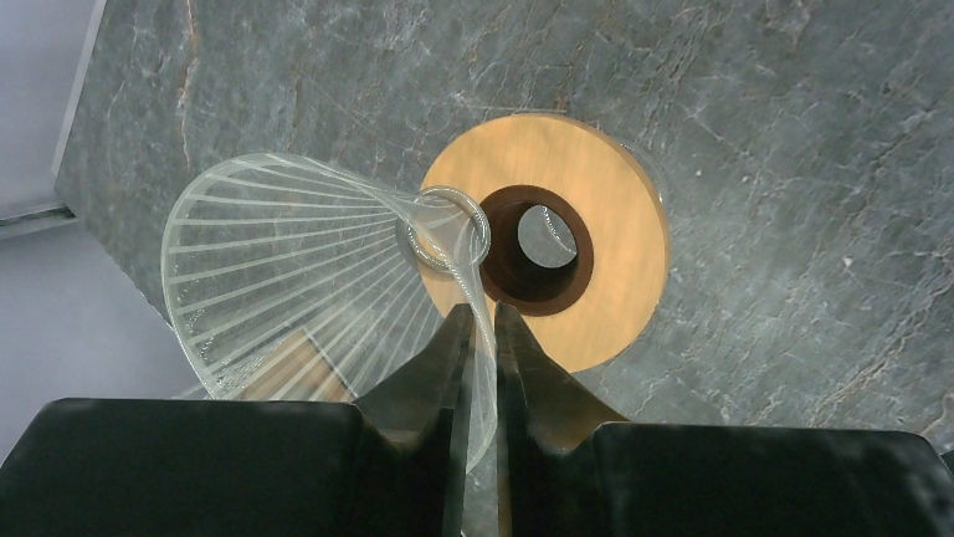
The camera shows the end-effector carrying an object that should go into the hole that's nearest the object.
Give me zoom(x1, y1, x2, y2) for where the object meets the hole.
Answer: zoom(210, 0, 730, 520)
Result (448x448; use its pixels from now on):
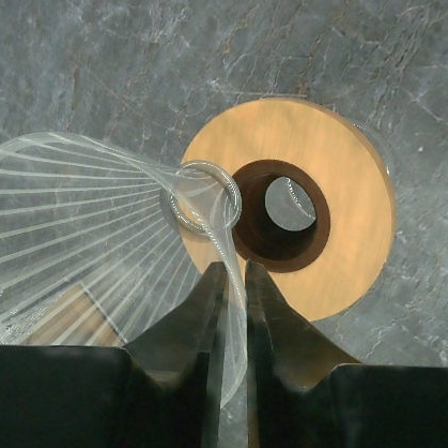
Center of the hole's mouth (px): (272, 218)
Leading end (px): (204, 198)
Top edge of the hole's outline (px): (273, 174)
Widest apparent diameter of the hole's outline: 90 px
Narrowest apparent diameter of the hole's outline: 79 px
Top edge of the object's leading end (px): (202, 159)
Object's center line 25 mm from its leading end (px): (177, 222)
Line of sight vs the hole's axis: 28°
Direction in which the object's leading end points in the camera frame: [0.37, -0.42, 0.83]
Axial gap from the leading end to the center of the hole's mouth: 56 mm
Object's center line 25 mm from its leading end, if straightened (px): (172, 215)
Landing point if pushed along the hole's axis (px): (258, 170)
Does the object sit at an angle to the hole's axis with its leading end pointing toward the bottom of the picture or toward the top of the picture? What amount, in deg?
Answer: 6° up
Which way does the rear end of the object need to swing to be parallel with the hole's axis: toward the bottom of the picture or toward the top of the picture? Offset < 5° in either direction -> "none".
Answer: Up
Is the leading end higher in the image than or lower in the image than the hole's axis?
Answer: Higher
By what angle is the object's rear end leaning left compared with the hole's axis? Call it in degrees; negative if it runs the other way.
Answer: -5
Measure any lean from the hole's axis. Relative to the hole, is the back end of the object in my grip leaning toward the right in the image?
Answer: Yes
